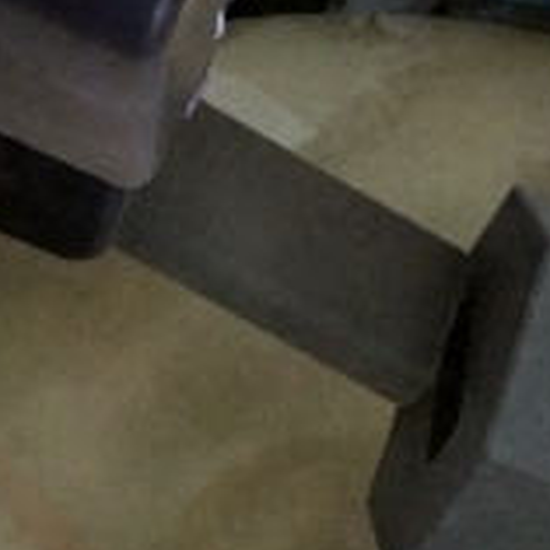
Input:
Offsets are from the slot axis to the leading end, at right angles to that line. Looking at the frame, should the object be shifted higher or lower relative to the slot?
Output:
Lower
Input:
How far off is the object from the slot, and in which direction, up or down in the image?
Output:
4.0 mm up
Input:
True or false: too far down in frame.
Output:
False
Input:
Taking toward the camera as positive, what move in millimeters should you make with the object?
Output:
3.6 mm
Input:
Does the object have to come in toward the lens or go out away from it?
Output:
in
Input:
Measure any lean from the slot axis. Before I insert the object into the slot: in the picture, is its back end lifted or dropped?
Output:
Lifted
